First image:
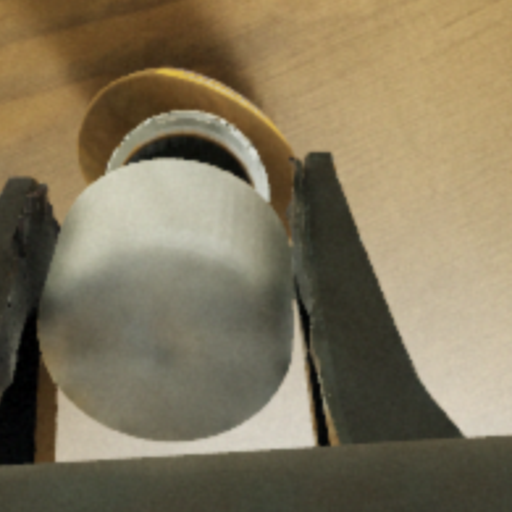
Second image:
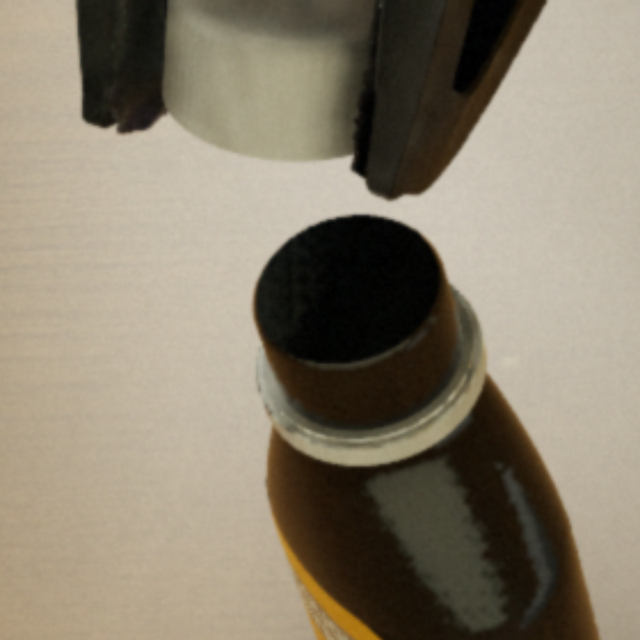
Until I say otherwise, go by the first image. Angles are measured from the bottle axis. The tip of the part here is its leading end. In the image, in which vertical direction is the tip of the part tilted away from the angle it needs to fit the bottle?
Up
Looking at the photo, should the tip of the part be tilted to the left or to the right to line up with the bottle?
To the left.
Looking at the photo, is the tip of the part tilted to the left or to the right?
To the right.
